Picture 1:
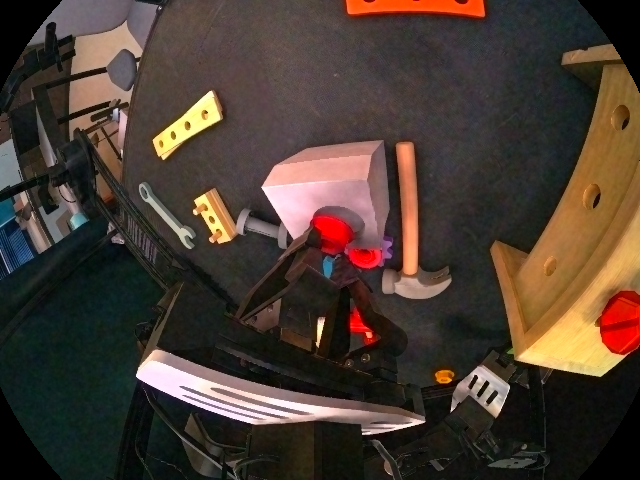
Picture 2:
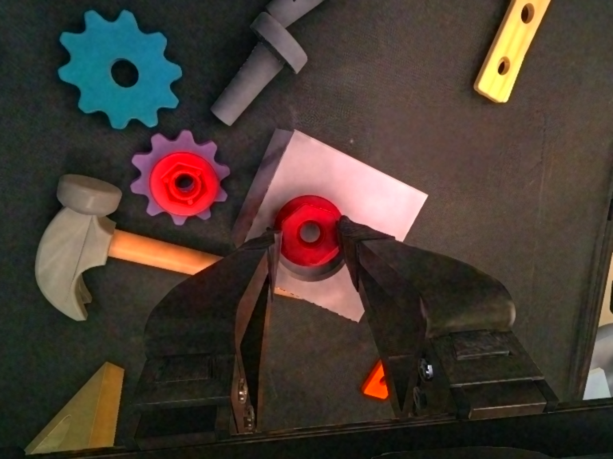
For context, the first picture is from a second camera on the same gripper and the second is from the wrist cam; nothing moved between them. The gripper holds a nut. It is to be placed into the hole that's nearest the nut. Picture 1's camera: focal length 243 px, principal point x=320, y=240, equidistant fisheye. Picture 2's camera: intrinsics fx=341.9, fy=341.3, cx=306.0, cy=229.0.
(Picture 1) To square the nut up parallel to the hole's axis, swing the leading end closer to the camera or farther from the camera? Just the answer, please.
farther
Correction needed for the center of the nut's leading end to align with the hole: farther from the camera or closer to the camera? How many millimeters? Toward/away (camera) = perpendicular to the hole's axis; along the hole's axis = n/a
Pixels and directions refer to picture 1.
6.2 mm closer
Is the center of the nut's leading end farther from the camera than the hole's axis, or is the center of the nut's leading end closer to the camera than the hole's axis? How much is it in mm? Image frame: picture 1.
6.2 mm farther
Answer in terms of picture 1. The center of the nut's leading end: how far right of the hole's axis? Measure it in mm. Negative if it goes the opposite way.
-3.6
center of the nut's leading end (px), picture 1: x=331, y=230
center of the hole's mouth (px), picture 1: x=338, y=224
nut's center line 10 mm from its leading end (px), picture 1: x=327, y=241
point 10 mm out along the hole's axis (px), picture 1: x=335, y=235
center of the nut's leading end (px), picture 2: x=309, y=231
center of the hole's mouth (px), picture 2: x=311, y=244
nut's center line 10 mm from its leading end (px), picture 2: x=310, y=233
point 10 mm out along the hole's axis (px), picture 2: x=312, y=249
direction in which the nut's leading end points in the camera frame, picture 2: [-0.03, -0.11, 0.99]
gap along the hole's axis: 1.7 mm
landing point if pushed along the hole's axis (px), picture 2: x=309, y=230
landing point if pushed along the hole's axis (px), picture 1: x=332, y=228
